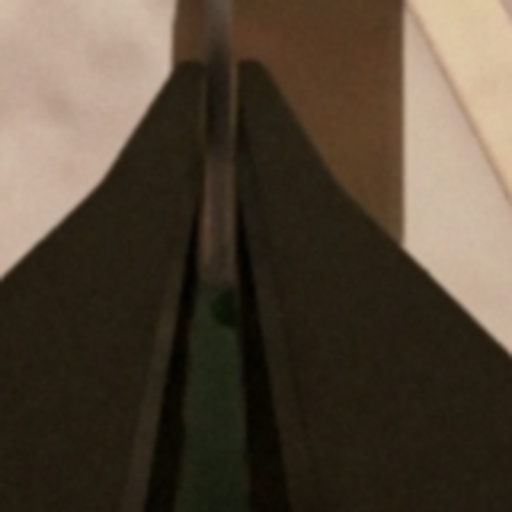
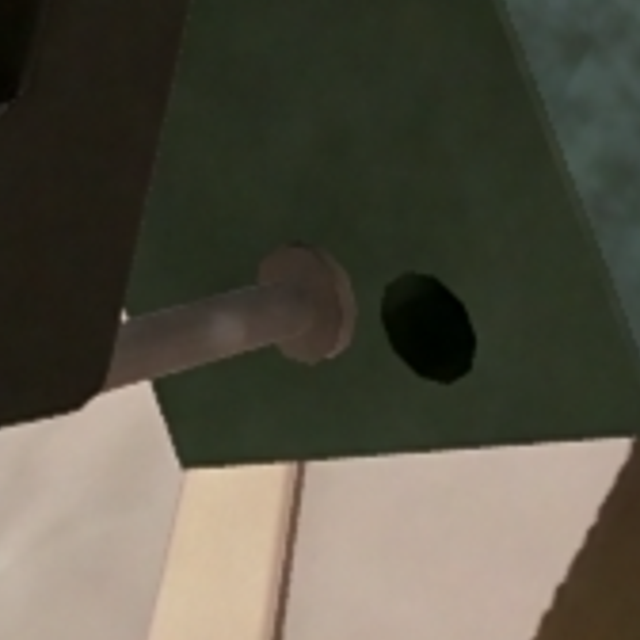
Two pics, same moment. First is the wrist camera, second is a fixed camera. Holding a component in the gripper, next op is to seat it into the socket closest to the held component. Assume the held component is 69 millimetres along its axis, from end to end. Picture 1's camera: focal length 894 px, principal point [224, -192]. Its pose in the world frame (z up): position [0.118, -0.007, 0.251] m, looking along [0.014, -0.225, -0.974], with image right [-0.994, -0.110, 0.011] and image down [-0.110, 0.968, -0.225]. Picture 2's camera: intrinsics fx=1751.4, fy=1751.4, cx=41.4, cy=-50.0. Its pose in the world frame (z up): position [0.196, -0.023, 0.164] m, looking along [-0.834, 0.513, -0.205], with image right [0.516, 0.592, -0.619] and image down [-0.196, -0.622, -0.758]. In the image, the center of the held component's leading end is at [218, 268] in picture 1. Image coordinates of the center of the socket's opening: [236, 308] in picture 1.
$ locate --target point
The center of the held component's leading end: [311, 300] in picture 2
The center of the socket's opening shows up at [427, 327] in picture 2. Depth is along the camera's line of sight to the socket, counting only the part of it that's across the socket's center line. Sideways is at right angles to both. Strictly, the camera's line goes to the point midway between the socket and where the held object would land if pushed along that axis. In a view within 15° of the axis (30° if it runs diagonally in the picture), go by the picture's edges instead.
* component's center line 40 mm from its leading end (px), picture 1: [218, 21]
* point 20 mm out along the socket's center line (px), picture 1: [239, 188]
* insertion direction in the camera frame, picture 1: [-0.02, 0.98, 0.22]
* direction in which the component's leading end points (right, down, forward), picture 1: [0.00, 0.94, 0.35]
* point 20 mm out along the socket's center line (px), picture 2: [212, 448]
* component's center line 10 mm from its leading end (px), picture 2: [188, 335]
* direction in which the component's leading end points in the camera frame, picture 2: [0.78, -0.07, 0.62]
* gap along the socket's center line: 11 mm
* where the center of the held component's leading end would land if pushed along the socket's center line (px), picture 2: [430, 239]
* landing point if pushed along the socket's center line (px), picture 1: [216, 339]

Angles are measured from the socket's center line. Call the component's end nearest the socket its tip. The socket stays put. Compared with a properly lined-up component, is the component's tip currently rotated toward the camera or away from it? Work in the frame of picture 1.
The tip is rotated 8.2° away from the camera.

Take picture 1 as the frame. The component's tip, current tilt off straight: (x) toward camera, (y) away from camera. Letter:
y

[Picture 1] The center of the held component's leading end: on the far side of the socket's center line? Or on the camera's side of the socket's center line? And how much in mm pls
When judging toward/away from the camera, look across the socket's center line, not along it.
camera's side, 6 mm
